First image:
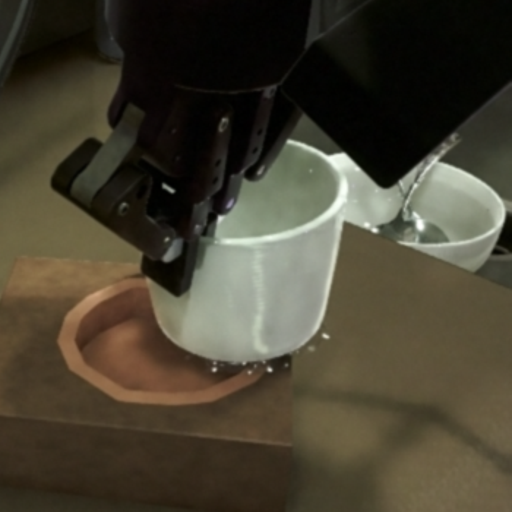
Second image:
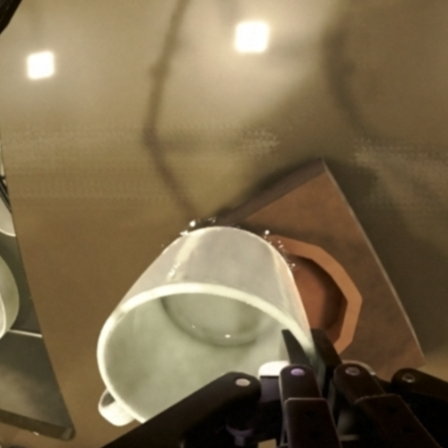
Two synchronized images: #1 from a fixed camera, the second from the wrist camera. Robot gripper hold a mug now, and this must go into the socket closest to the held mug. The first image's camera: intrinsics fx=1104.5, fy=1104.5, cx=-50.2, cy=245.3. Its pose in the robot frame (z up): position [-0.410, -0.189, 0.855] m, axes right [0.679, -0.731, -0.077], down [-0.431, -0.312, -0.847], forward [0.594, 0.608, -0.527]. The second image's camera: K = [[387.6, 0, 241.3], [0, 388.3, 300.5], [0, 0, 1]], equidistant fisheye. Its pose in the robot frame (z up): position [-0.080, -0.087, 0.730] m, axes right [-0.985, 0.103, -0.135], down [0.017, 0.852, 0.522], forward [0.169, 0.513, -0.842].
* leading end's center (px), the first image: x=236, y=317
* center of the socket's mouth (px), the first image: x=162, y=336
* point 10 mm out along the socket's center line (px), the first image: x=162, y=318
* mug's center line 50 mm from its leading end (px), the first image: x=235, y=225
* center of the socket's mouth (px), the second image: x=275, y=316
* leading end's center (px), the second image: x=224, y=287
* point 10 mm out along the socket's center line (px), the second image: x=274, y=326
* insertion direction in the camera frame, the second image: [0.14, -0.52, 0.84]
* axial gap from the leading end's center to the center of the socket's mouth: 6.0 mm
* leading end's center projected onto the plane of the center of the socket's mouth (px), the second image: x=226, y=281
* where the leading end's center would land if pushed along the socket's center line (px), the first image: x=236, y=328
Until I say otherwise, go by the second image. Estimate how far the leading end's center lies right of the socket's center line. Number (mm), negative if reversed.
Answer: -30.7
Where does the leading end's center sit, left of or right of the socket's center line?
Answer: left
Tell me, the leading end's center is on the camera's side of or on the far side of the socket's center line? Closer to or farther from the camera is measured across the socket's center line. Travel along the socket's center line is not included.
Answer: camera's side
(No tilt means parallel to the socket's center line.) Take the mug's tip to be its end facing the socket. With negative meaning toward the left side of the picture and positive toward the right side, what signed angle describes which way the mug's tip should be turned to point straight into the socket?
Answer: +4.2°
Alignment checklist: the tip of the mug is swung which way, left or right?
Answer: left
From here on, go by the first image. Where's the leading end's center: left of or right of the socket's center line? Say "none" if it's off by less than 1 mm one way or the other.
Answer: right
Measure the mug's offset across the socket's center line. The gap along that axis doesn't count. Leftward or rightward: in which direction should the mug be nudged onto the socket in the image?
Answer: Leftward
